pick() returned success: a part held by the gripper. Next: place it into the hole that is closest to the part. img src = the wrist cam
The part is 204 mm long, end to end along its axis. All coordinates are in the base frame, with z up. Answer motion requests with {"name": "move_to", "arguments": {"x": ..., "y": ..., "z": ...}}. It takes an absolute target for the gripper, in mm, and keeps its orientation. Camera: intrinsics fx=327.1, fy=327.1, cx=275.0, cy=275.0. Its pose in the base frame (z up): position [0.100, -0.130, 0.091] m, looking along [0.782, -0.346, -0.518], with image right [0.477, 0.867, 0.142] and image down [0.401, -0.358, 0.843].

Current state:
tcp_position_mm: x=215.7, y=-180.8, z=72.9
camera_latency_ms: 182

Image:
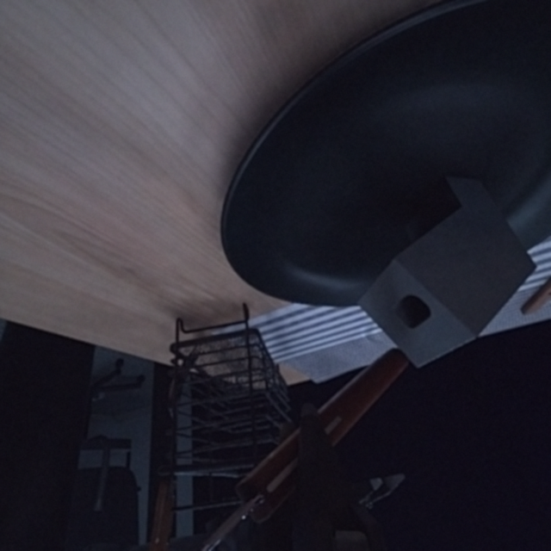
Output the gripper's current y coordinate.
-180.8
